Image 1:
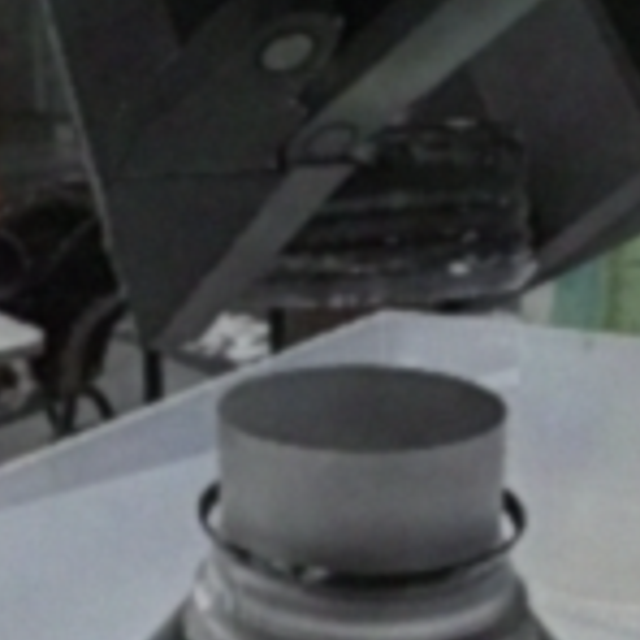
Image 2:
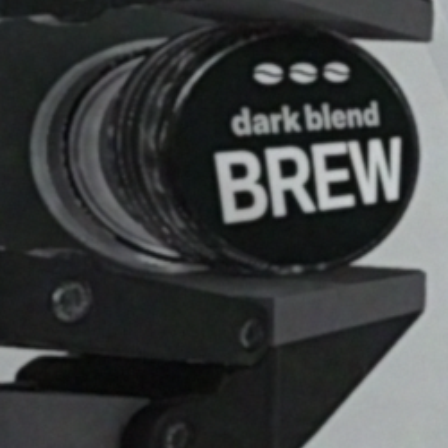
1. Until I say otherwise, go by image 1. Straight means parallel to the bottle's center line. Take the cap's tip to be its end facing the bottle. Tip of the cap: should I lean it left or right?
Left.
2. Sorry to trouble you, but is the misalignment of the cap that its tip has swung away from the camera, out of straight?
No
